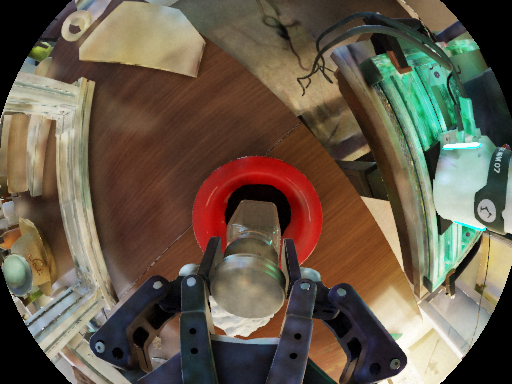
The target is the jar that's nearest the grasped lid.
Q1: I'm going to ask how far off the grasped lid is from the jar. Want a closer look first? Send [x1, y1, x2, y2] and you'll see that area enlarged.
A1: [190, 190, 320, 320]
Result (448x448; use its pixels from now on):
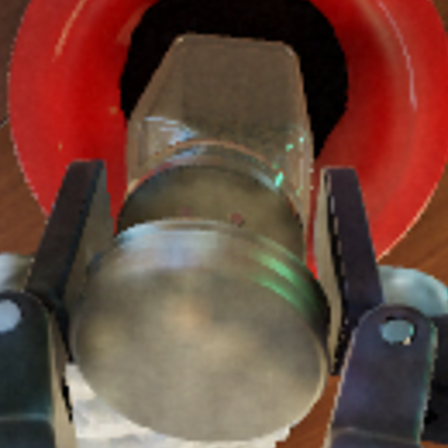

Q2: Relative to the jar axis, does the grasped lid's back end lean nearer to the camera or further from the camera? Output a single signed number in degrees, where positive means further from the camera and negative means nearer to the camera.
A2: 6

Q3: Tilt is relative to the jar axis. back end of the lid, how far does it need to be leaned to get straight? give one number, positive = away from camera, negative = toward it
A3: -6°
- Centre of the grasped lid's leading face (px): [205, 321]
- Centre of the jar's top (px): [210, 256]
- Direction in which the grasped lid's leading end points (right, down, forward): [0.04, -0.26, 0.97]
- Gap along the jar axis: 23 mm
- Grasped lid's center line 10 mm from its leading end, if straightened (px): [201, 355]
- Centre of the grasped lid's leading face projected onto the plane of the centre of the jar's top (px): [212, 258]
